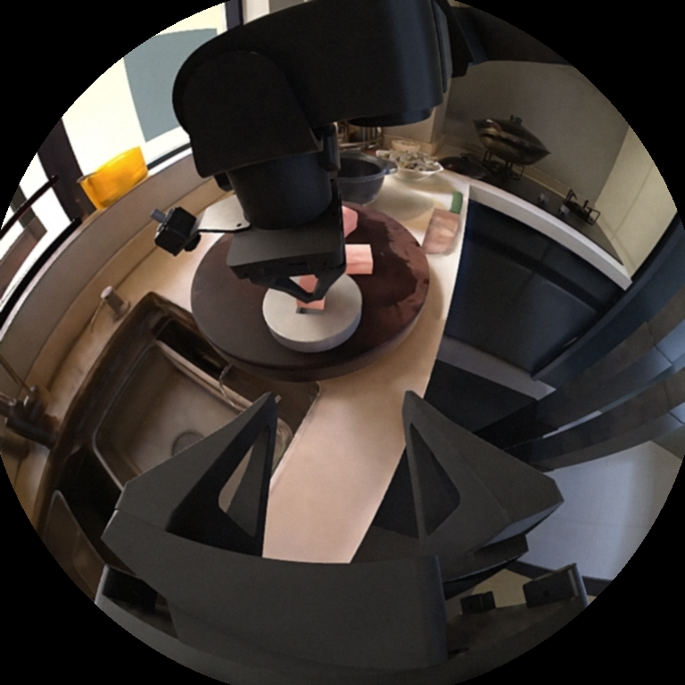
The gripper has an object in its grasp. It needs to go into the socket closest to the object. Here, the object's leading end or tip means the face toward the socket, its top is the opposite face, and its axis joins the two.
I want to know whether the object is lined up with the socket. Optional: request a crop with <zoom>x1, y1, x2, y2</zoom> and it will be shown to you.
<zoom>250, 250, 350, 350</zoom>
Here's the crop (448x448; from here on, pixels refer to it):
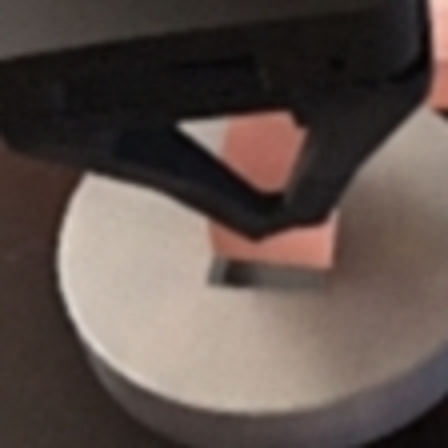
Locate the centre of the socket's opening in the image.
[277, 219]
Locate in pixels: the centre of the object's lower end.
[284, 191]
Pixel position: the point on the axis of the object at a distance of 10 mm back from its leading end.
[283, 166]
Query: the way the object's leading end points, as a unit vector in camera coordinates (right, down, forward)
[-0.08, 0.38, 0.92]
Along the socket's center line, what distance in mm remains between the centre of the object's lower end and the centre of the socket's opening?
7.5 mm
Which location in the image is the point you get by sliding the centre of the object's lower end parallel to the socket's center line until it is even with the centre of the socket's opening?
[287, 214]
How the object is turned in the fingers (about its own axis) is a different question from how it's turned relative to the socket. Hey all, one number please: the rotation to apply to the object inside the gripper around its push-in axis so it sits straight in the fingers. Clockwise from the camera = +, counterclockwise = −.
-7°
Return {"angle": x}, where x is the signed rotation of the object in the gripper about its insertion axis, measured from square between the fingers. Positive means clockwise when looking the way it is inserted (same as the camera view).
{"angle": 7}
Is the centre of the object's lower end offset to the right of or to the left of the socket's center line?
Right
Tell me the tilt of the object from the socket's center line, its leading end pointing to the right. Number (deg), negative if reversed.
-3
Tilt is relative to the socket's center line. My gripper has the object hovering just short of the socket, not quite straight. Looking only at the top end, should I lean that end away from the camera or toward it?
Away from the camera.
